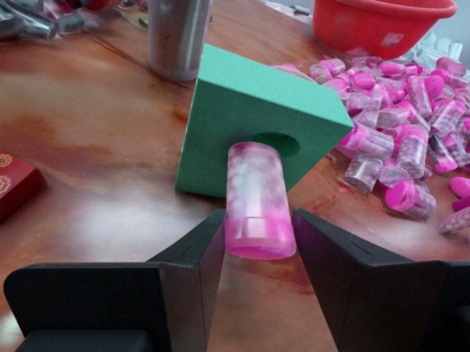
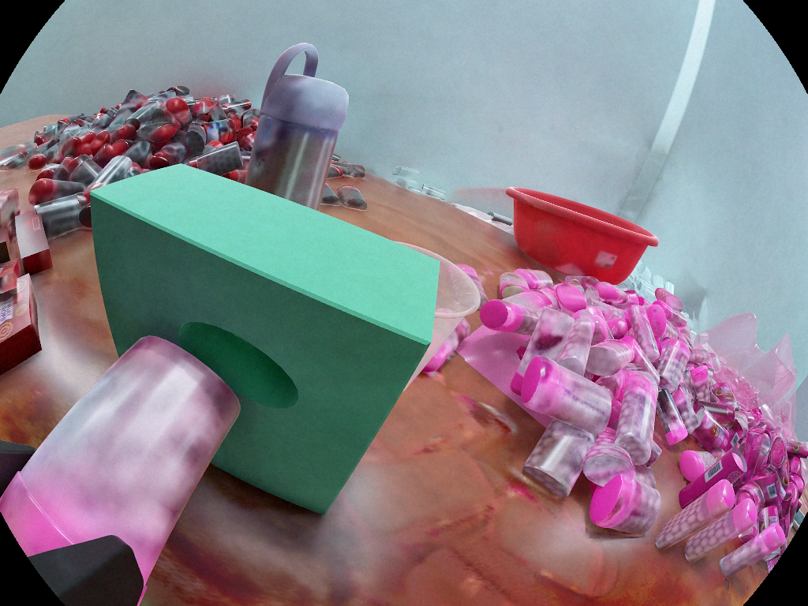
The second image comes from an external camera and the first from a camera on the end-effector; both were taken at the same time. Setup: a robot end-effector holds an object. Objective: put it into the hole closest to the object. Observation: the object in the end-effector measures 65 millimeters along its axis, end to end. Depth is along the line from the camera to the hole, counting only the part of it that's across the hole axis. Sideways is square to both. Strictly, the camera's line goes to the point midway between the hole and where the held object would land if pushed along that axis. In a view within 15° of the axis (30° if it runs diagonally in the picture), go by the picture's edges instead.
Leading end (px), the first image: [255, 152]
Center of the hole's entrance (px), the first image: [275, 144]
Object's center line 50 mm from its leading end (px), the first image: [260, 225]
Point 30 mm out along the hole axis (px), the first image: [281, 182]
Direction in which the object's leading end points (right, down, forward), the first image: [0.01, -0.82, 0.57]
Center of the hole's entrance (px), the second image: [232, 364]
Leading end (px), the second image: [186, 372]
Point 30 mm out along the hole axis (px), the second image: [161, 460]
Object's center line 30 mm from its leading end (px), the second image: [117, 460]
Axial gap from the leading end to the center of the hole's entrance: 5.0 mm
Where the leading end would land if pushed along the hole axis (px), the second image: [197, 360]
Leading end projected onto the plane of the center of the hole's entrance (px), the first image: [255, 147]
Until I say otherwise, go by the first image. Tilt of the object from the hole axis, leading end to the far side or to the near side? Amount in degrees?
Near side, 2°
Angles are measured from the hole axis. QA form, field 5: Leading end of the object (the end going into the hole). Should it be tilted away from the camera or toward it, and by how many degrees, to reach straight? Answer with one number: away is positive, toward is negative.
2°
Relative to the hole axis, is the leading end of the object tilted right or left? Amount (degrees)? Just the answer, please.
Right, 1°
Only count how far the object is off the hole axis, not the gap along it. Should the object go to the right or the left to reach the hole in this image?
The right
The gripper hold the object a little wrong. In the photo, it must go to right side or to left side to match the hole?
Right side
